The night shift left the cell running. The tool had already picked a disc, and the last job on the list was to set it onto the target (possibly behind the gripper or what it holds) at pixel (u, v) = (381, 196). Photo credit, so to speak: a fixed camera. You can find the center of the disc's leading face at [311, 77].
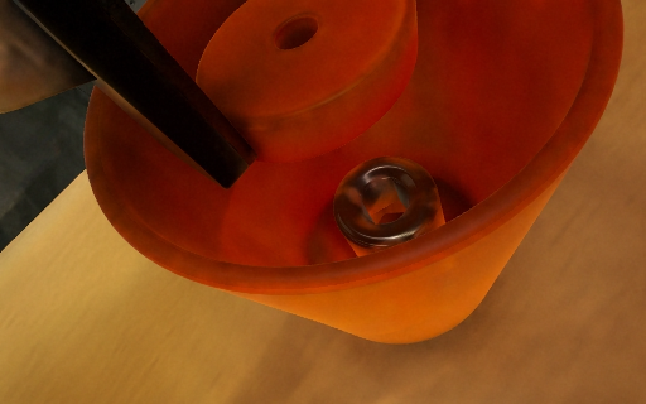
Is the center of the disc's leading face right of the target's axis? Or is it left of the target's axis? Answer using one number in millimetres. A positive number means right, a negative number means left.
-3.8
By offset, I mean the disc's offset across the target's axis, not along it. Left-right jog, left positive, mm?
-3.8 mm
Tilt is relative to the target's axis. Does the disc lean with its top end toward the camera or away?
away
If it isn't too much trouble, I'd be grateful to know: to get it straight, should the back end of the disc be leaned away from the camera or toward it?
Toward
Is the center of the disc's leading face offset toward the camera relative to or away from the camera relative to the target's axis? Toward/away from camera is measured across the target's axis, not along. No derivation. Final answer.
away
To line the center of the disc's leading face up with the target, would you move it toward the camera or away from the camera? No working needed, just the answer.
toward
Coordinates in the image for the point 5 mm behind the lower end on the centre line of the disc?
[300, 55]
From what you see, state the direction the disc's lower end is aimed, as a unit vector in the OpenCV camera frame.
[0.35, 0.49, 0.80]
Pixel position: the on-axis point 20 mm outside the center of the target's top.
[364, 151]
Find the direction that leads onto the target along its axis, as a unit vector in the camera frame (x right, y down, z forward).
[0.30, 0.47, 0.83]
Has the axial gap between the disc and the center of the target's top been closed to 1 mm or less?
no
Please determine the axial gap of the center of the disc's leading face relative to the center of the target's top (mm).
42.4
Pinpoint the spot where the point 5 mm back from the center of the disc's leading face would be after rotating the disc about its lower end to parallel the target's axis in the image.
[302, 55]
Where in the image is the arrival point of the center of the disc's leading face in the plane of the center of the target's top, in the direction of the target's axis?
[365, 195]
